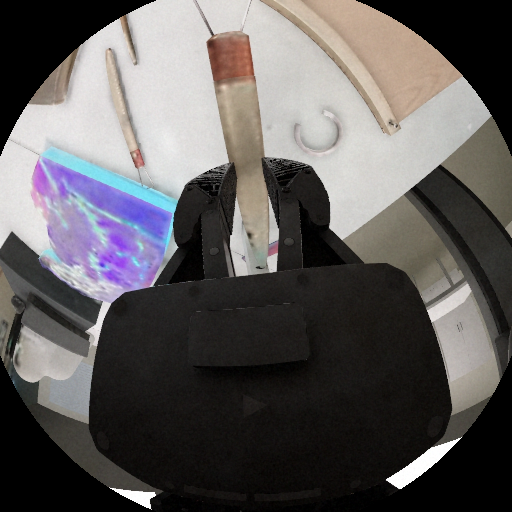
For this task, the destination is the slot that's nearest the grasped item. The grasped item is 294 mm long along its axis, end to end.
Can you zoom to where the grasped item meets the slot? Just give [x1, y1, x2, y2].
[220, 210, 320, 310]
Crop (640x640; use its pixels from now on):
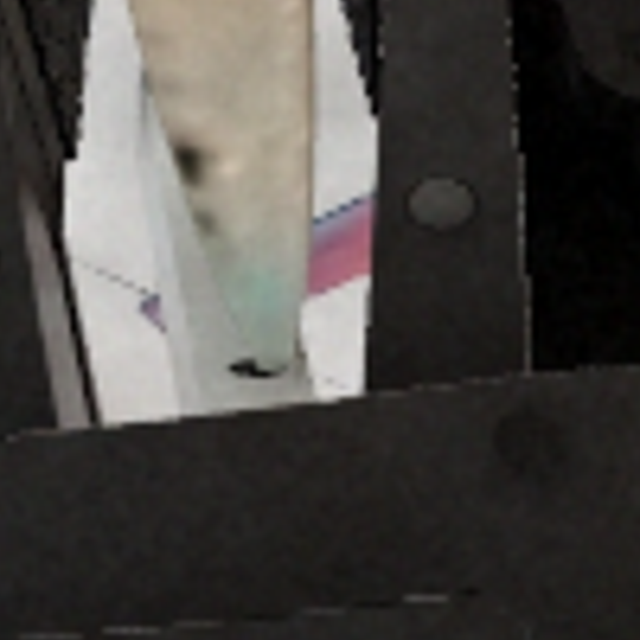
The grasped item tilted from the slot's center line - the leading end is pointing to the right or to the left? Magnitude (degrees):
10 degrees right
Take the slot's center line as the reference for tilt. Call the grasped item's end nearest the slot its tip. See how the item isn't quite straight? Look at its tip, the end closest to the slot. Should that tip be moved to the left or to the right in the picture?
Left
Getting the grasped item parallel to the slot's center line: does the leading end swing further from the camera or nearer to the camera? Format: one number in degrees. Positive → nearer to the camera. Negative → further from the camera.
2
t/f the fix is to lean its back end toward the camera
false
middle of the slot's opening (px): (257, 368)
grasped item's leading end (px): (275, 368)
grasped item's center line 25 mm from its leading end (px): (264, 288)
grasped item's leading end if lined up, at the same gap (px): (258, 361)
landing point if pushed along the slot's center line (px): (274, 375)
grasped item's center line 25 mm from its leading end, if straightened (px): (288, 287)
